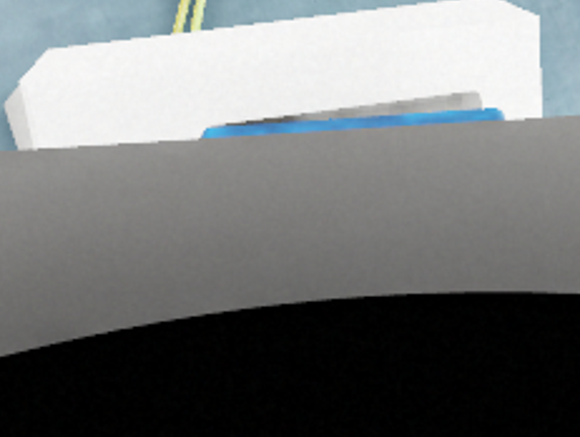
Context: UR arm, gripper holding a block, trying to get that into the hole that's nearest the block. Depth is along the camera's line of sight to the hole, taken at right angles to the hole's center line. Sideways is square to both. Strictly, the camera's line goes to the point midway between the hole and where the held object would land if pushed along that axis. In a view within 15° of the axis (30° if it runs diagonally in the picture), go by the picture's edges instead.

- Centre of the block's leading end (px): [362, 245]
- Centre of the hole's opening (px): [357, 238]
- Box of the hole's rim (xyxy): [202, 89, 494, 377]
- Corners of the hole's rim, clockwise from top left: [202, 126], [481, 89], [494, 336], [241, 377]
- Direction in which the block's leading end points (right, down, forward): [0.00, -0.49, 0.87]
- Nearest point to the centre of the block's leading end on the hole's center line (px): [365, 258]
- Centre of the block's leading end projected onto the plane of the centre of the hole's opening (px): [353, 225]
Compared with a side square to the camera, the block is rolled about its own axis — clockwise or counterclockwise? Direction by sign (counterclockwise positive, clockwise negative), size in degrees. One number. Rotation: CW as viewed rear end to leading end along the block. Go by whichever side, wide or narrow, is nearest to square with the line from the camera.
3.3
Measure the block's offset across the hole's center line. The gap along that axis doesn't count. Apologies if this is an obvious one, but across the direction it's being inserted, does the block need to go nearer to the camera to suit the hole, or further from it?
further
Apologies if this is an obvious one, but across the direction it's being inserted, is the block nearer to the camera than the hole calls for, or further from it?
nearer
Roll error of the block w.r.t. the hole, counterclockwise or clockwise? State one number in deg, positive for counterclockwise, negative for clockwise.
-0.3
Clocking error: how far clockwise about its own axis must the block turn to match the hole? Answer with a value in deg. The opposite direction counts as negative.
-0.3
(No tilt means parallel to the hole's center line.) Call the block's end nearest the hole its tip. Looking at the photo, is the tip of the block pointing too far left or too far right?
It's pointing too far right.
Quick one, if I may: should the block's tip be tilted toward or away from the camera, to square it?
Away
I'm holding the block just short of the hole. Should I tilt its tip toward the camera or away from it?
Away from the camera.
